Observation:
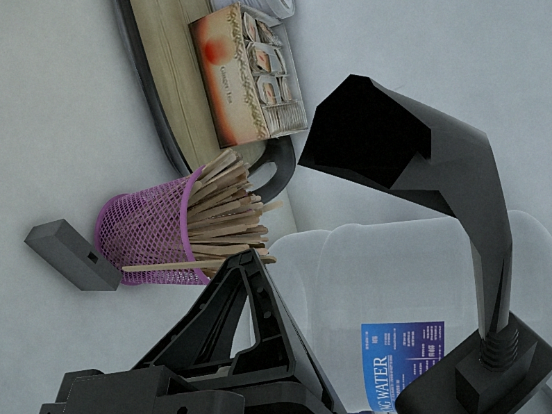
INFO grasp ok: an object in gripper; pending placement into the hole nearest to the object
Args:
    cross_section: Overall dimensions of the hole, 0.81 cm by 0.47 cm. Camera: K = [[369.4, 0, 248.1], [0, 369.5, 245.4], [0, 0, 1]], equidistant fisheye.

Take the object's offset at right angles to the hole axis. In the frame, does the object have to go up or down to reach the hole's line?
It has to go up in the frame.

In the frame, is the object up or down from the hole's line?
It's down from the line in the frame.

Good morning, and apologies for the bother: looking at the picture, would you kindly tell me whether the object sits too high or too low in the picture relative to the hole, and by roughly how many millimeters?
Too low, by 8.9 mm

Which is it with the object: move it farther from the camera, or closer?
Move it closer to the camera, 6.0 mm.

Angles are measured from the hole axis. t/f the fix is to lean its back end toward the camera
false

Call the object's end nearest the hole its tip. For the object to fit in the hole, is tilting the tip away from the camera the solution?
No

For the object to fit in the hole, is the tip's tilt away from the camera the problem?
Yes
